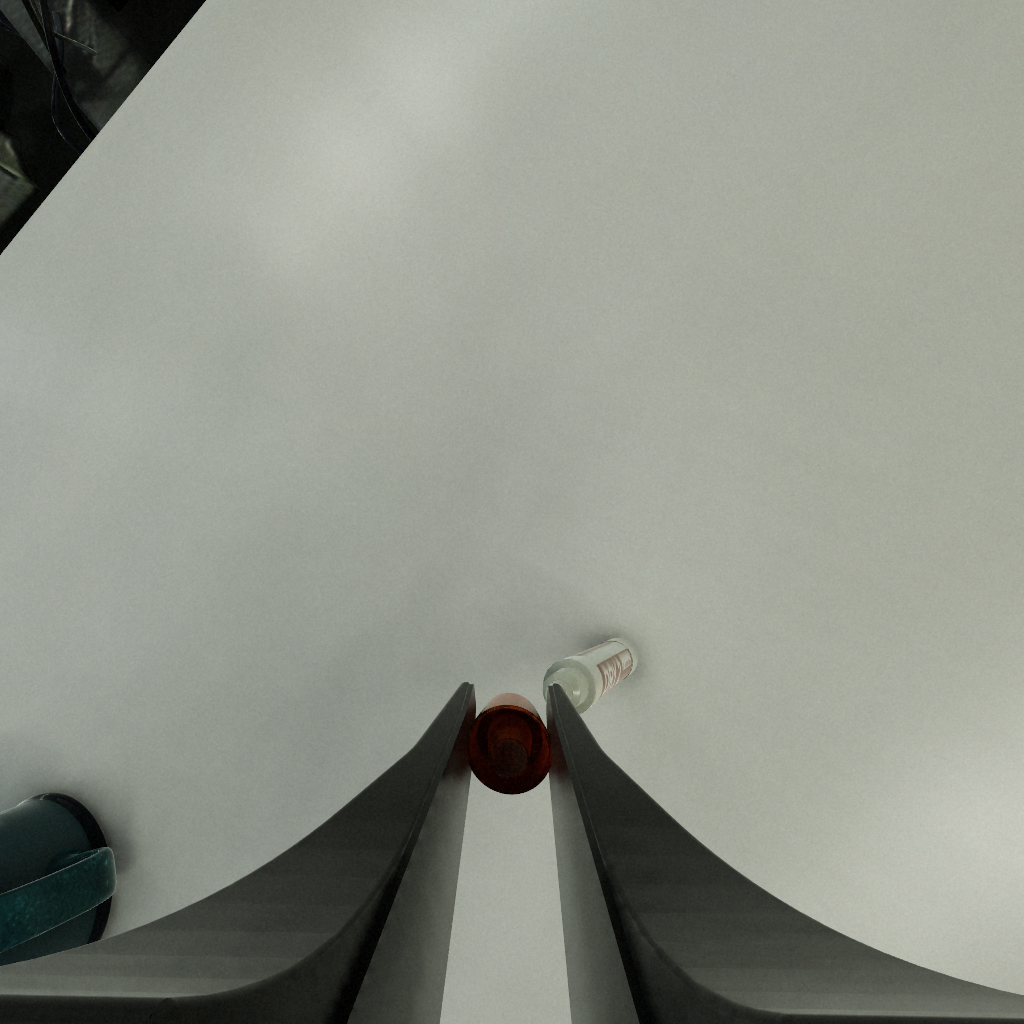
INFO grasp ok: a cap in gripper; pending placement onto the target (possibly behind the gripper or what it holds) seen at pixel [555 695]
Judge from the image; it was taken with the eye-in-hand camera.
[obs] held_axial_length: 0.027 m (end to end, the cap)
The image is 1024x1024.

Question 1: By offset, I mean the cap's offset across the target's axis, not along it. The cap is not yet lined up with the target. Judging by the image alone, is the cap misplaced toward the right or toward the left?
Toward the left
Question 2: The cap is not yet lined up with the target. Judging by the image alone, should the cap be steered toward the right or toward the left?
Toward the right
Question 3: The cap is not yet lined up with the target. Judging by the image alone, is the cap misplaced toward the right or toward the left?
Toward the left
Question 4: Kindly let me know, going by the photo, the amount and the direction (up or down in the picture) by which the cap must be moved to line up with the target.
Up, 3.0 mm
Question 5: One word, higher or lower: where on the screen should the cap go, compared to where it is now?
higher
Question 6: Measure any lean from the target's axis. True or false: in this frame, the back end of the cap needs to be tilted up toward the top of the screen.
True
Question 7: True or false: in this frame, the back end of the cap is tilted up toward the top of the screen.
False
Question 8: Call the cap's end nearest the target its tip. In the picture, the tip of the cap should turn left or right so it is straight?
right
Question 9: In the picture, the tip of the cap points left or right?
left
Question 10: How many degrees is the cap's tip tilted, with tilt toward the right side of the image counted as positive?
-14°
